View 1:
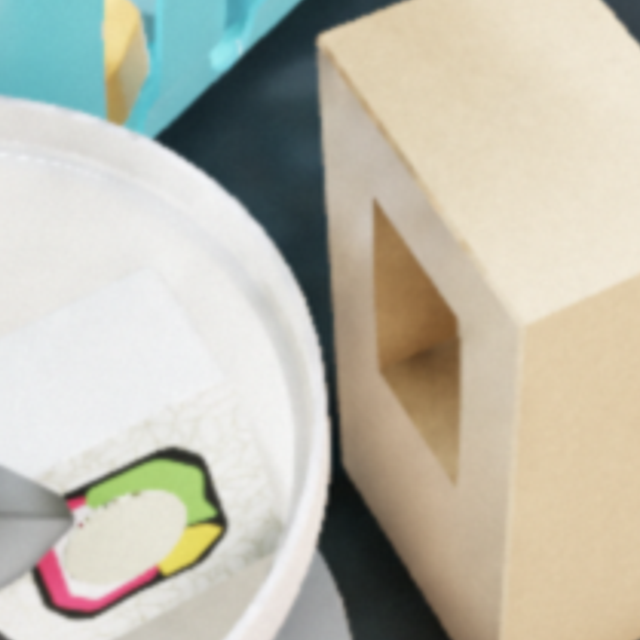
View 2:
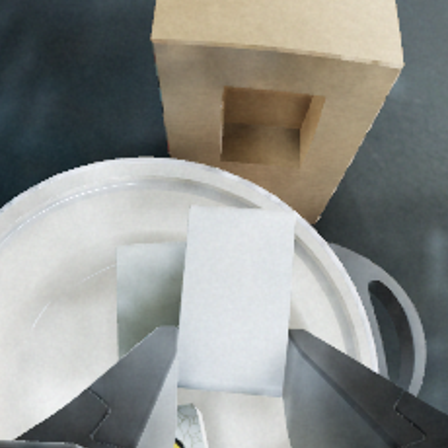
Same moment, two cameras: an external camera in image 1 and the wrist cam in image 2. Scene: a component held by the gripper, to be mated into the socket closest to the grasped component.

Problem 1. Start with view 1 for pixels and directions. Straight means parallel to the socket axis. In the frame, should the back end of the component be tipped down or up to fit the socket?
up

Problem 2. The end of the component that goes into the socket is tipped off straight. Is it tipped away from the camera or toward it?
toward

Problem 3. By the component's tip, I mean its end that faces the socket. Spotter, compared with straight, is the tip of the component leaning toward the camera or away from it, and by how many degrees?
Toward the camera, 4.6°

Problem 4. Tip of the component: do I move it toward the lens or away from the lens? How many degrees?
Away from the lens, 4.6°

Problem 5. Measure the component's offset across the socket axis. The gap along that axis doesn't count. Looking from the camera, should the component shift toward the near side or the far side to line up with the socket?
Near side

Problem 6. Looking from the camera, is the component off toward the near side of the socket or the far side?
Far side

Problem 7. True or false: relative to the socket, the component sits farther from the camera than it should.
True

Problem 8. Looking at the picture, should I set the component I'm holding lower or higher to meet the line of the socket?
lower

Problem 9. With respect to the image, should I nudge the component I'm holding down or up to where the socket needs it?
down

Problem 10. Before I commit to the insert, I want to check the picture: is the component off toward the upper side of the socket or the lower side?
It's off toward the upper side in the picture.
